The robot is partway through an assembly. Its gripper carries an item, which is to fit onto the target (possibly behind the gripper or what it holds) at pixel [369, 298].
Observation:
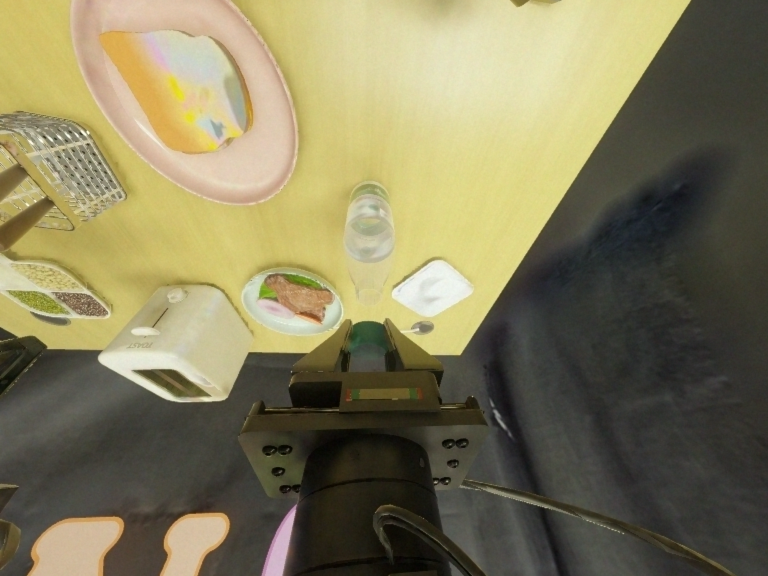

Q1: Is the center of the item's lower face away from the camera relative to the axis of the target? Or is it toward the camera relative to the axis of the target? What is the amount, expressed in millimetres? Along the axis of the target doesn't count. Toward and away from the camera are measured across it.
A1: away, 5.4 mm
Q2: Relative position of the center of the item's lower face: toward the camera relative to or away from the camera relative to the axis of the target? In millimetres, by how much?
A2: away, 5.4 mm
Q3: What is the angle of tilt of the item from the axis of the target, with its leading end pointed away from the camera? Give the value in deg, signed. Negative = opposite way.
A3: -4
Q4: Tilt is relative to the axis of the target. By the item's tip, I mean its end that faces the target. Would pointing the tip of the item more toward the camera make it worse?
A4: Yes
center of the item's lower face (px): [368, 331]
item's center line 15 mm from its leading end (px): [368, 348]
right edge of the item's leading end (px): [388, 331]
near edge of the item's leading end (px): [368, 320]
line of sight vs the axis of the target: 47°
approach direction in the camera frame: [-0.04, -0.70, 0.71]
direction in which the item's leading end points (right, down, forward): [-0.02, -0.75, 0.66]
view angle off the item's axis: 59°
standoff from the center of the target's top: 32.5 mm
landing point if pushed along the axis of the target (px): [368, 302]
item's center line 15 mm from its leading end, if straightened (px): [368, 347]
